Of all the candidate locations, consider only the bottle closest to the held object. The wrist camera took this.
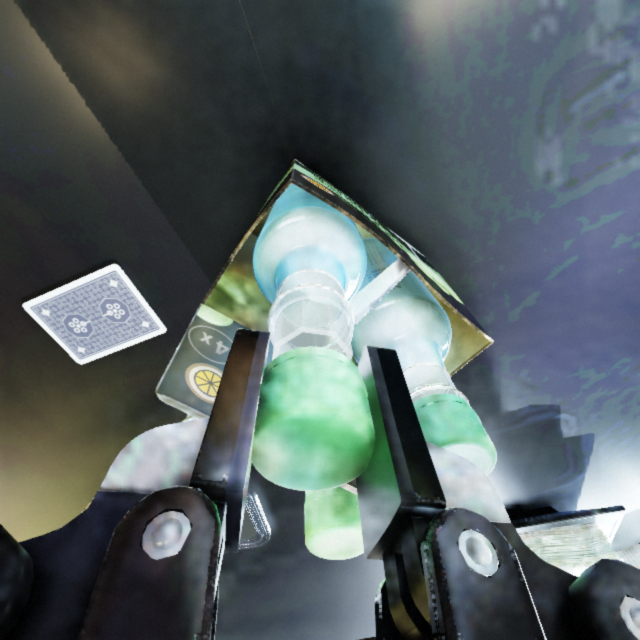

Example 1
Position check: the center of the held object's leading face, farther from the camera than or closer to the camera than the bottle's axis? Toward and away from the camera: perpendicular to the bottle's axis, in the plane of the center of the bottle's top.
farther
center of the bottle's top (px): (311, 361)
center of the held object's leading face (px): (311, 388)
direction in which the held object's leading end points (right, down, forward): [-0.03, -0.50, 0.86]
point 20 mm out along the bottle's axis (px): (312, 424)
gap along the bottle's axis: 4.9 mm
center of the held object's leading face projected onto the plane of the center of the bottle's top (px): (311, 375)
